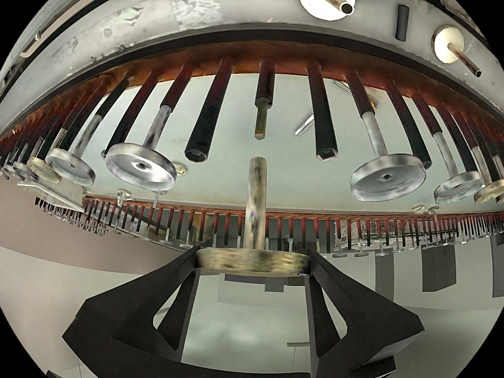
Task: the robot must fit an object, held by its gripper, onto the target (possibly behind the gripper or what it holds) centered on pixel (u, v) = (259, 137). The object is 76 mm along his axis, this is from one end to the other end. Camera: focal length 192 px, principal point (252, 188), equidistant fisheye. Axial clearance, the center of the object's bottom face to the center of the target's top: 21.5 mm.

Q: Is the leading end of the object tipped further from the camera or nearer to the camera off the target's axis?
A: further
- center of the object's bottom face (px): (258, 161)
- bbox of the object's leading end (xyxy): [249, 156, 267, 166]
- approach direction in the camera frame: [0.08, -0.91, 0.41]
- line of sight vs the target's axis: 50.2°
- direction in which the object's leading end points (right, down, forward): [0.06, -0.88, 0.47]
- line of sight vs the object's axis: 54.1°
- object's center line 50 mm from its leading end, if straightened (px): (253, 231)
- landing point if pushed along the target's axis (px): (260, 138)
